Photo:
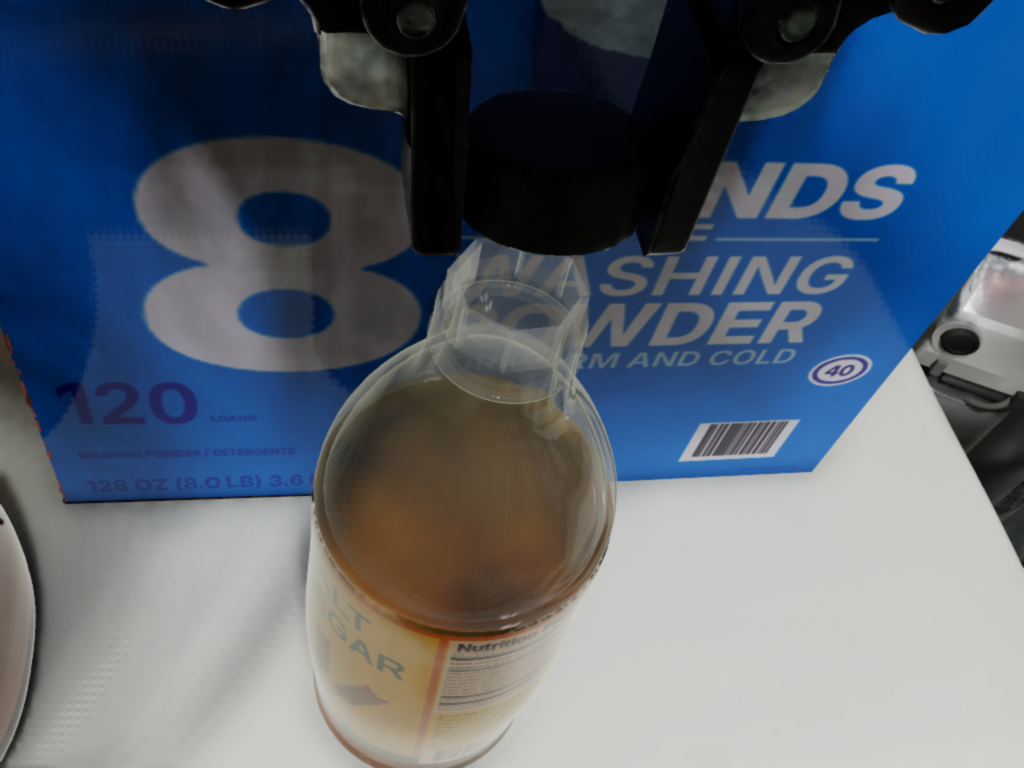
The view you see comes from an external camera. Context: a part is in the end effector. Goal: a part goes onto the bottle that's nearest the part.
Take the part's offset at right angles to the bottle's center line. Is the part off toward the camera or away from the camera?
away from the camera
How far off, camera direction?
3.5 mm too far from the camera.
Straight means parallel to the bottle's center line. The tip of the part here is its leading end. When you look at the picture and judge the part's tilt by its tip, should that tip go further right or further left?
The tip should go further left.
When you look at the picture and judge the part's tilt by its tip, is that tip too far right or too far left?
The tip is too far right.
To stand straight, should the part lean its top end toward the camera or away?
toward
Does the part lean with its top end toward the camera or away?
away
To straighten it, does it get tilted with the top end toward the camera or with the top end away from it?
Top toward
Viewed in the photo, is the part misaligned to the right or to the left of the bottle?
Right
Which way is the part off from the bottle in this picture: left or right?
right
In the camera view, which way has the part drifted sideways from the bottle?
To the right
